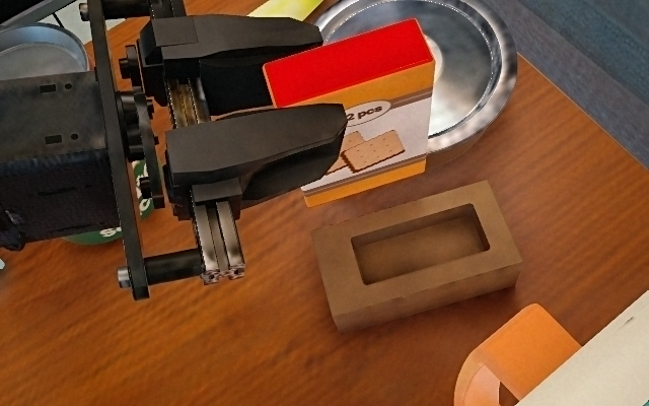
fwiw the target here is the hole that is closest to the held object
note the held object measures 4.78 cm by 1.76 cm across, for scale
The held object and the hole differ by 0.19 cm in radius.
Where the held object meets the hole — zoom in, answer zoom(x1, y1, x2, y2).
zoom(230, 0, 630, 400)
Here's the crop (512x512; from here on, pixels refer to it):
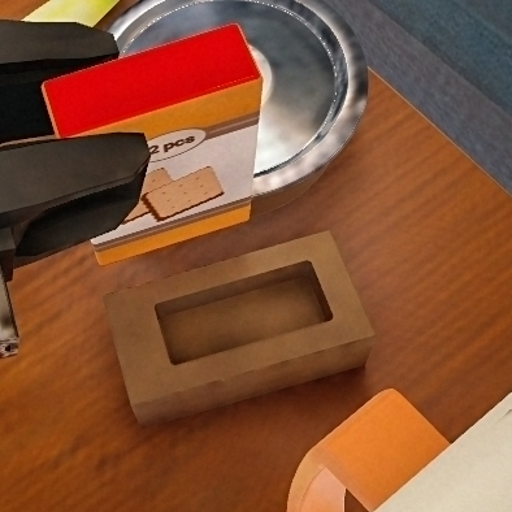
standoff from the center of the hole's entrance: 17 mm
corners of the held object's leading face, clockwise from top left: [85, 219], [230, 174], [250, 221], [100, 268]
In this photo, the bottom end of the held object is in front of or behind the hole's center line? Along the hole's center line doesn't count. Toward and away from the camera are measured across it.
behind
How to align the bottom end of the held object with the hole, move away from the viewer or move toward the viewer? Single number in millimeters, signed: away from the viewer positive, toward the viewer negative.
-26
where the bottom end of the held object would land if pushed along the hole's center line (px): [171, 245]
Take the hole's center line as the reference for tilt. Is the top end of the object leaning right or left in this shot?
Right.
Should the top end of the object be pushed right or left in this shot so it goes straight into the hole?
Left.
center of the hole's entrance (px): [242, 311]
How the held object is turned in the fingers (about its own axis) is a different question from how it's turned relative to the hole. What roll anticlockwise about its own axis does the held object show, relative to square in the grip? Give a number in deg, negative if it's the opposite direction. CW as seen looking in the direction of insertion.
+1
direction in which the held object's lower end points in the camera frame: [0.10, 0.39, 0.92]
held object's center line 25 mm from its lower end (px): [162, 181]
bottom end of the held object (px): [166, 220]
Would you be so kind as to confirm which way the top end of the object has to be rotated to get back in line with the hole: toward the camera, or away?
Away
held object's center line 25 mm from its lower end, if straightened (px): [158, 177]
